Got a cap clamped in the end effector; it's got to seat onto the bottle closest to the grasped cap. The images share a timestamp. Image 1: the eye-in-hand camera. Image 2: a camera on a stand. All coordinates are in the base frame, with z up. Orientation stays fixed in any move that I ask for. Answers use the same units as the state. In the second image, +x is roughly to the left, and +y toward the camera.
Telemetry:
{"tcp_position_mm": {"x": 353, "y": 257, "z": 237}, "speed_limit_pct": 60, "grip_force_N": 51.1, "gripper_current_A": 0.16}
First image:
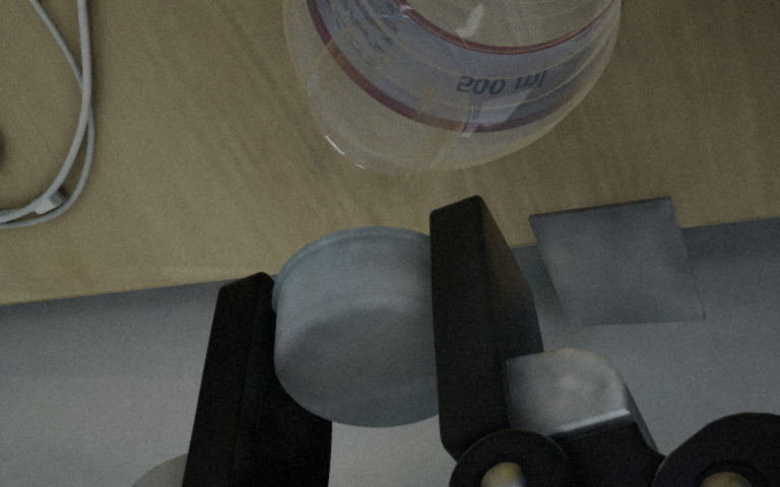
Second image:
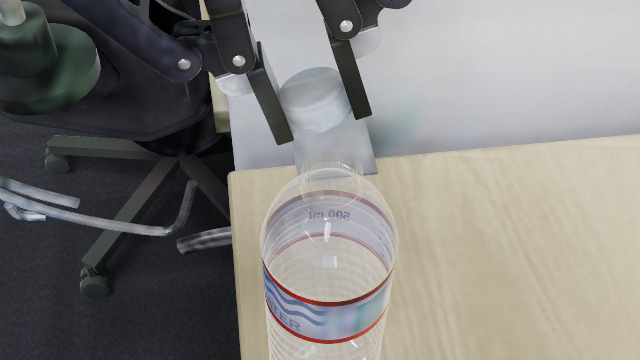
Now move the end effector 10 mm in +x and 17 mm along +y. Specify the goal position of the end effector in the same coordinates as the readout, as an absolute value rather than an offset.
{"x": 363, "y": 274, "z": 237}
